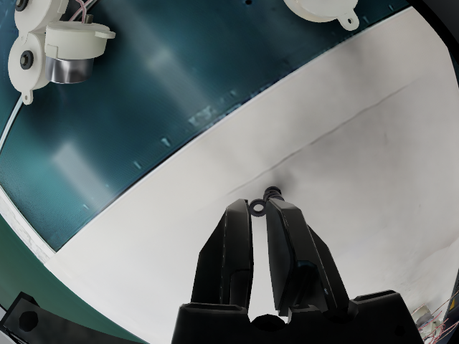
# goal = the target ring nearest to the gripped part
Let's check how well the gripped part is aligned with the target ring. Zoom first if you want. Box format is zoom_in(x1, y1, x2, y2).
zoom_in(200, 150, 300, 250)
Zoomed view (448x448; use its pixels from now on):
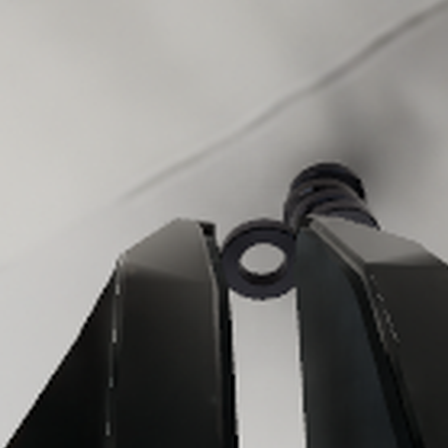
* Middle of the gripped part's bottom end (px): (262, 254)
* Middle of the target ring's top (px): (341, 243)
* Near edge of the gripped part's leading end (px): (253, 218)
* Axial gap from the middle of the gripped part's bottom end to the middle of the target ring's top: 5.4 mm
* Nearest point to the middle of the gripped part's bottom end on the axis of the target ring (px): (348, 269)
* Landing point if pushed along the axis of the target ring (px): (258, 228)
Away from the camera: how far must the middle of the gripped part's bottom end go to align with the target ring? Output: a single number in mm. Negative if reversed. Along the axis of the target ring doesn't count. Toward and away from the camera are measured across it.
+4.3
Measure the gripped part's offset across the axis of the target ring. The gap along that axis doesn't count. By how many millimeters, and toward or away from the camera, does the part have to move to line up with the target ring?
4.3 mm away from the camera.
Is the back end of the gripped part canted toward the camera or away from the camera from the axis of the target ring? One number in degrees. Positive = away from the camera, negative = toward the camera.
-1
